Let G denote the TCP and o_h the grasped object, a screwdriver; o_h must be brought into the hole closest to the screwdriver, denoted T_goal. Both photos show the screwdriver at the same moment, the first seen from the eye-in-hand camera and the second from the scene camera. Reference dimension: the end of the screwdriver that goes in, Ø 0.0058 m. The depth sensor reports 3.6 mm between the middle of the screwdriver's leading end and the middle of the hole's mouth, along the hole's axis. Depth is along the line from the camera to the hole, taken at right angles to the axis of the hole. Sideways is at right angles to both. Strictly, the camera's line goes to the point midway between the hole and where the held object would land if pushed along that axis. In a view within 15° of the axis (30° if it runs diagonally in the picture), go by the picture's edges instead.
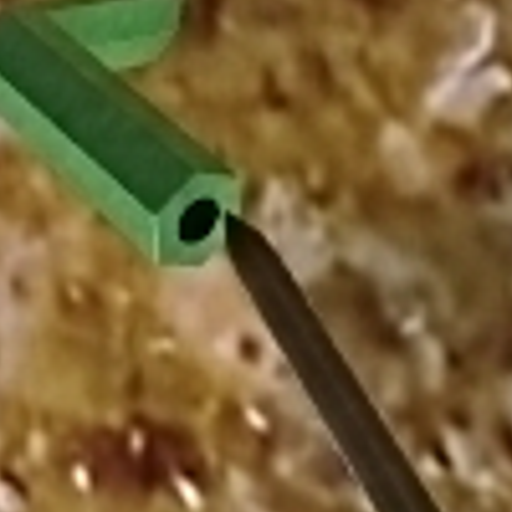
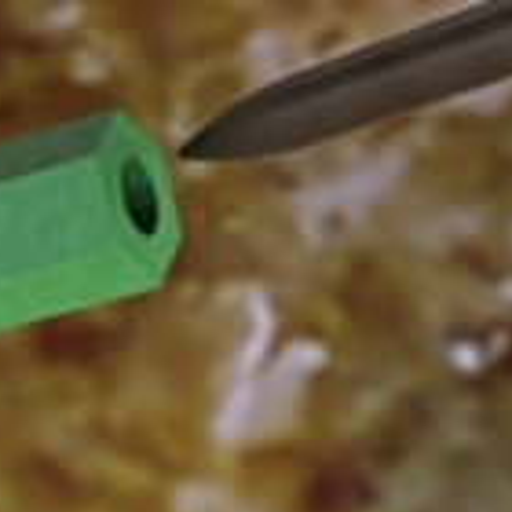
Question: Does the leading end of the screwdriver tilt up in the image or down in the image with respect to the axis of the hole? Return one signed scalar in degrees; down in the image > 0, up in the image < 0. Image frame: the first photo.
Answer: -12

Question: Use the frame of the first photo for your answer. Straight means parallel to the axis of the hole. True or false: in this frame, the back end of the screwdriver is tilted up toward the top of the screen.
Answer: False

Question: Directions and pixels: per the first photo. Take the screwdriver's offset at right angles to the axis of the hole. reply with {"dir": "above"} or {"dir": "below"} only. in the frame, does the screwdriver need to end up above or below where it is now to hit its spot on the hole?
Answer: {"dir": "below"}

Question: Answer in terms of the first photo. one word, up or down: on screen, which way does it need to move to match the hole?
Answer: down

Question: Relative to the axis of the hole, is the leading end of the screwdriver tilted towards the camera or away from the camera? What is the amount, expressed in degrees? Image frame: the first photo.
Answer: away, 11°

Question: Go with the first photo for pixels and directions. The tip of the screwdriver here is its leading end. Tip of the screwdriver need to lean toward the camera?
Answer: Yes
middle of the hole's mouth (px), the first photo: (198, 220)
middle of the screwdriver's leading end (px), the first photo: (226, 213)
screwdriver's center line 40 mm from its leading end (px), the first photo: (359, 434)
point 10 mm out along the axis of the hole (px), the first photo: (247, 263)
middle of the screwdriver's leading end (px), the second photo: (182, 154)
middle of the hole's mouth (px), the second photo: (139, 197)
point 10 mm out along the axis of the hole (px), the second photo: (254, 164)
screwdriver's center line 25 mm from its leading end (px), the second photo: (439, 60)
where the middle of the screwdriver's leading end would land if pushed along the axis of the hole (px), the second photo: (141, 166)
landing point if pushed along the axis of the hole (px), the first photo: (209, 198)

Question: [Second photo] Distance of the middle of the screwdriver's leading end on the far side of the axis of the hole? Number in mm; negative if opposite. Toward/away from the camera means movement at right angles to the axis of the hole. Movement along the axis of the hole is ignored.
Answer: 1.9

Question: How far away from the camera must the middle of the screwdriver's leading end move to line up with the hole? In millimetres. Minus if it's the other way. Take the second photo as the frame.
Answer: -1.9
